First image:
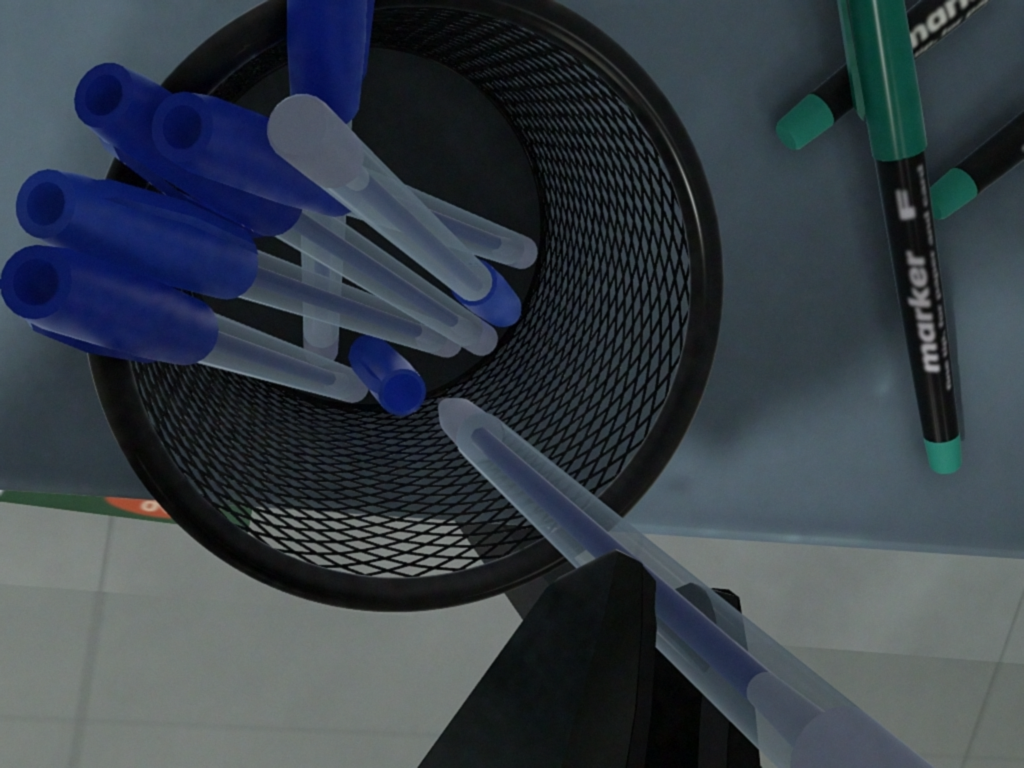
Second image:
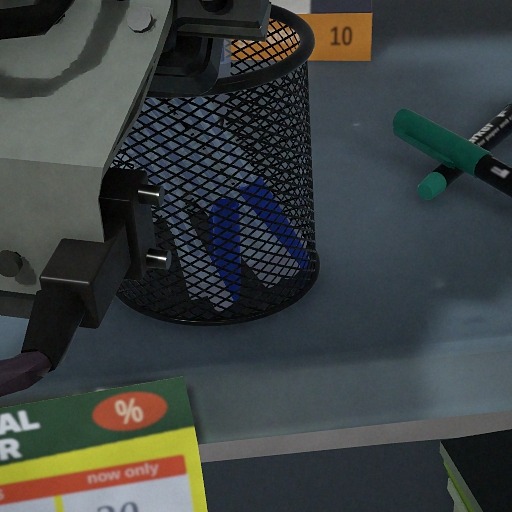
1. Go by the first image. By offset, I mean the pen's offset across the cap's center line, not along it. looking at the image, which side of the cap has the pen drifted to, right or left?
right

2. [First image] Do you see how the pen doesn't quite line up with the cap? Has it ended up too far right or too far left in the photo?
It's ended up too far right.

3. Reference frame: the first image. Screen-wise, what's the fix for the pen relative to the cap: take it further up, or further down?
Take it further down on the screen.
